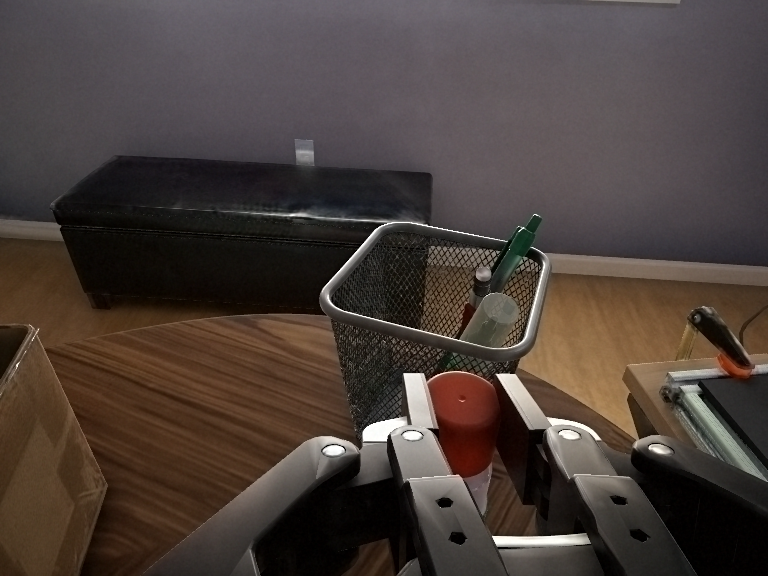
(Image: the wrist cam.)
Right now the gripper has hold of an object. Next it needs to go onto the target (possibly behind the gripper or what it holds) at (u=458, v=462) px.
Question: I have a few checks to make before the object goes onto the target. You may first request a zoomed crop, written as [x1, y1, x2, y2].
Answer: [340, 370, 540, 570]
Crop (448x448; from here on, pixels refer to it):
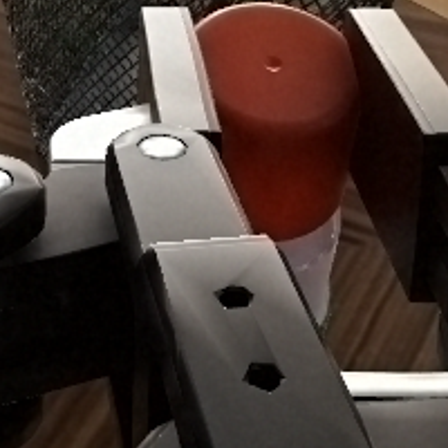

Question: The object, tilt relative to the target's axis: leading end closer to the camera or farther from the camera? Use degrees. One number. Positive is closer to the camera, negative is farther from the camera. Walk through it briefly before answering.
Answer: If it were straight, the object would be seen about 40° from end-on
It's seen about 40° from end-on
Its top leans 40 - 40 = 0°
So: 0

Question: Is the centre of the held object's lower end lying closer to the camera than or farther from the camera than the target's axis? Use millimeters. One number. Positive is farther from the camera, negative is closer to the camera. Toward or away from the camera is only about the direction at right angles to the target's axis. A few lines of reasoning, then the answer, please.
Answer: Leading end at [255, 166], target at [265, 208]
Gap along the axis ≈ 12.9 mm
Pushed straight on, it lands at [245, 221]
Its miss has a component of 18.0 px closer to the camera
Scale that way ≈ 5.35 px/mm
Offset = 18.0 / 5.35 = 3.4 mm
So: -3.4

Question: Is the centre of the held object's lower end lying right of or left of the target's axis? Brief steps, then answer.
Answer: Leading end at [255, 166], target at [265, 208]
Gap along the axis ≈ 12.9 mm
Pushed straight on, it lands at [245, 221]
Its miss has a component of 17.1 px left
Scale that way ≈ 6.61 px/mm
Offset = 17.1 / 6.61 = 2.6 mm
So: left

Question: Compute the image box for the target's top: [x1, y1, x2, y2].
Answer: [191, 148, 341, 274]

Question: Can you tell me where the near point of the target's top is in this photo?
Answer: [254, 272]

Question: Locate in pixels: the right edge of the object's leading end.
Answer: [345, 187]

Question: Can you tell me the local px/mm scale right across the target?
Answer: 6.6

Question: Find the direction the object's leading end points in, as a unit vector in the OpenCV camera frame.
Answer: [-0.04, 0.82, 0.56]

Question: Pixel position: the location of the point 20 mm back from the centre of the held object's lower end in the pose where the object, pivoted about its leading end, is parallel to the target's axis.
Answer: [271, 71]

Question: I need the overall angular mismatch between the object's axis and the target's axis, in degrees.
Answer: 0°
